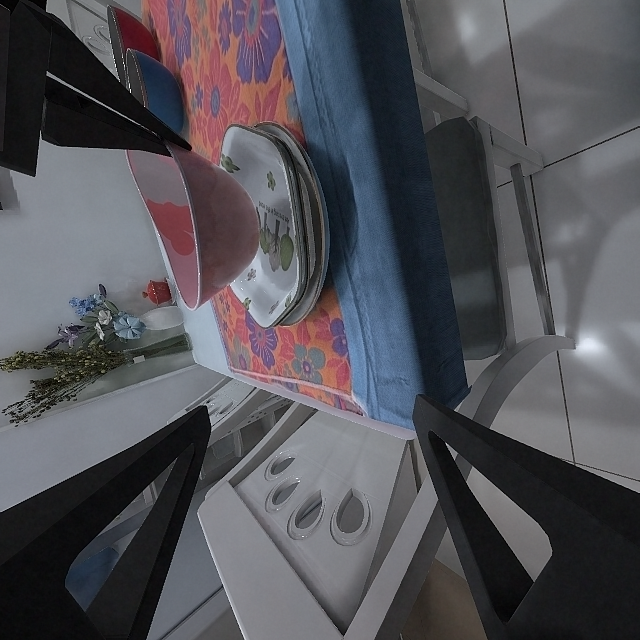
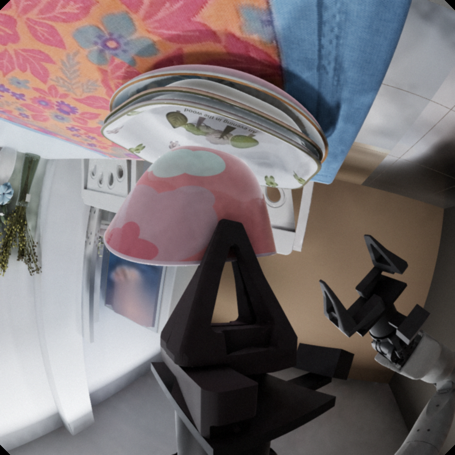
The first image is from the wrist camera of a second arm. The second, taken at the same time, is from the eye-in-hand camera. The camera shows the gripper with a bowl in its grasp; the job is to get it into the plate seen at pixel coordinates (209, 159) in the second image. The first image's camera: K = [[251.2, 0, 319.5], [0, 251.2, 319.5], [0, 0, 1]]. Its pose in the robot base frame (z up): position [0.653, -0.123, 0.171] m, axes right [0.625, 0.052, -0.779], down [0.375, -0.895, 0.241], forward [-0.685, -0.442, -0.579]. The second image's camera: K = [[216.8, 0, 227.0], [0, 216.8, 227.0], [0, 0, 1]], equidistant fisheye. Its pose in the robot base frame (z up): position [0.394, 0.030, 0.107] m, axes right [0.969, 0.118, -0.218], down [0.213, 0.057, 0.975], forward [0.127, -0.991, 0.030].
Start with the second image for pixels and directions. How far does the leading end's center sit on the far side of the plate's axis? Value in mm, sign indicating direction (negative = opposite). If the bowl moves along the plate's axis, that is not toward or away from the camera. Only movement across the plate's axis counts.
-11
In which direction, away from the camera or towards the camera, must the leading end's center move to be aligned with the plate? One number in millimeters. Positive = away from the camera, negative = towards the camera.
11
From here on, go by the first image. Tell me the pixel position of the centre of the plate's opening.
(247,237)
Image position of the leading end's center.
(244,226)
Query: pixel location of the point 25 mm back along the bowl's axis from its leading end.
(219,226)
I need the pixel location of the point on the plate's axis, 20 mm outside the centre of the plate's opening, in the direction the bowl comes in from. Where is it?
(229,238)
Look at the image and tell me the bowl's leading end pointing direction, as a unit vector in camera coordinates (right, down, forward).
[0.77, -0.25, 0.59]
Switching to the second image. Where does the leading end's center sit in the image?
(209,159)
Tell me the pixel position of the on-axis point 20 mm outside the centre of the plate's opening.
(204,179)
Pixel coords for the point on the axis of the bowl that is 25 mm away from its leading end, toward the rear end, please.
(203,187)
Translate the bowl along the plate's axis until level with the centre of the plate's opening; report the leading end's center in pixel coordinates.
(210,156)
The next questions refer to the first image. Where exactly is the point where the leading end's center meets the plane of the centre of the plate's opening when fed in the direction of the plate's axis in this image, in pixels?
(247,226)
